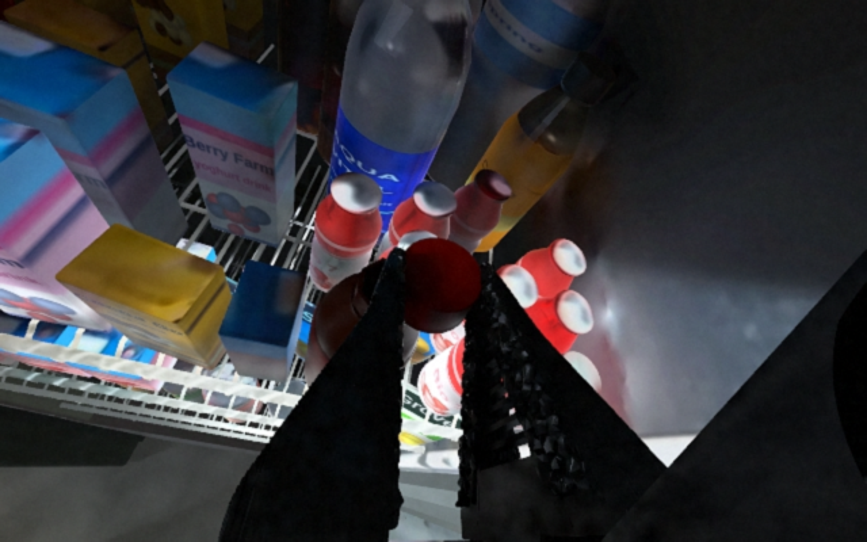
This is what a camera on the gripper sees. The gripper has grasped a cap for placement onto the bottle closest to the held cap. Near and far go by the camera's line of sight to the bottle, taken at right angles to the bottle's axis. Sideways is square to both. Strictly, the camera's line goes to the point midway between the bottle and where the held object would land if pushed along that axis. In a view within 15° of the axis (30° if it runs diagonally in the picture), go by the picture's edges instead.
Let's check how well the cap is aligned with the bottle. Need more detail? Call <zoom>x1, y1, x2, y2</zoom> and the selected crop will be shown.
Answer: <zoom>290, 190, 540, 440</zoom>
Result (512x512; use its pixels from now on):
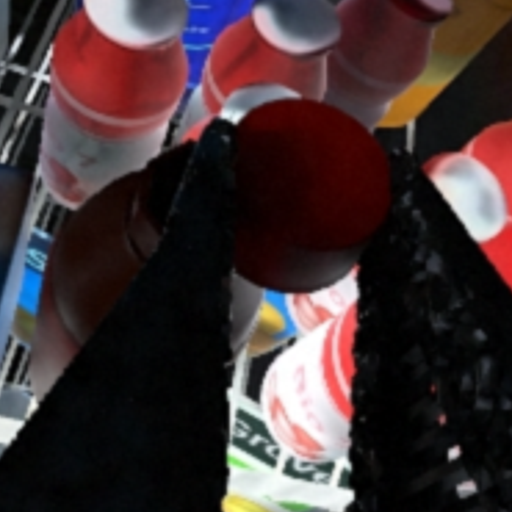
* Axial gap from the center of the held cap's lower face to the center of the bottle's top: 4.5 mm
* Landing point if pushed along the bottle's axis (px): (278, 222)
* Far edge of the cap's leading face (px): (323, 155)
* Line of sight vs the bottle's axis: 30.1 deg
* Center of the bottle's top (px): (206, 196)
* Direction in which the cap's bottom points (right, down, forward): [-0.28, 0.51, 0.81]
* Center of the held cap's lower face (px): (286, 212)
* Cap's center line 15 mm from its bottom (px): (311, 170)
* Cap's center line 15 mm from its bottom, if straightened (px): (319, 173)
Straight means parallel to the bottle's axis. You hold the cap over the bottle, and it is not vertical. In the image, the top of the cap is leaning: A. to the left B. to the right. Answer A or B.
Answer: A
